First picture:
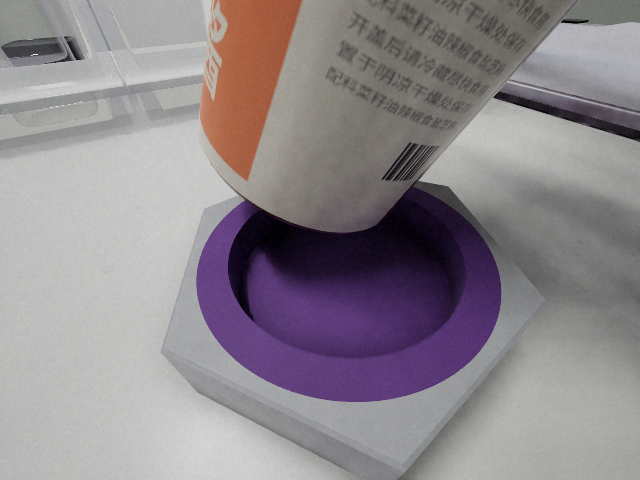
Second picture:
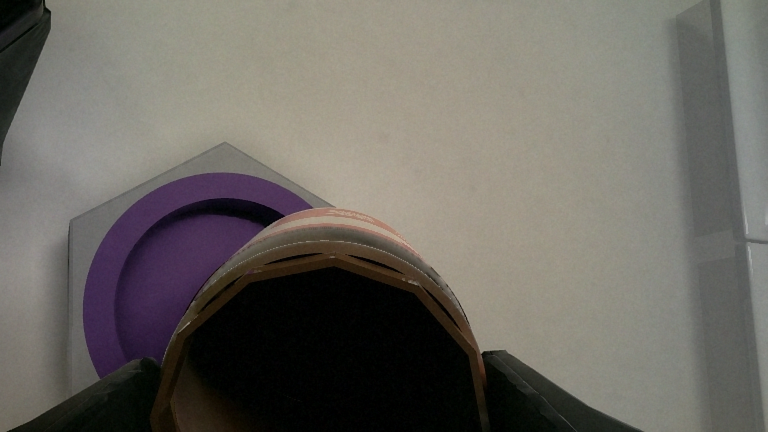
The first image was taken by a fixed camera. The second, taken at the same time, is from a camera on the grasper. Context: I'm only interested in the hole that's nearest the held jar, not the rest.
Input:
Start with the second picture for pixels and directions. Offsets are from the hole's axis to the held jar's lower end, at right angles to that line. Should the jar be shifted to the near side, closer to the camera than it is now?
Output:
Yes
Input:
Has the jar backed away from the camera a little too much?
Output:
Yes
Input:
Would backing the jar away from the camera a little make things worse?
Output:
Yes
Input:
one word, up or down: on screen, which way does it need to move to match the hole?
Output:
up
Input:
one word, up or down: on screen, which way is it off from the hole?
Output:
down
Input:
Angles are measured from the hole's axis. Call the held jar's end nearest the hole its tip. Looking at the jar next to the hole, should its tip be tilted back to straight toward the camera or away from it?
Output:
Its tip should be tilted back toward the camera.
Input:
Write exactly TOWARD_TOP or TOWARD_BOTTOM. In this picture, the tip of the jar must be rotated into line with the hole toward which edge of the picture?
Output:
TOWARD_BOTTOM
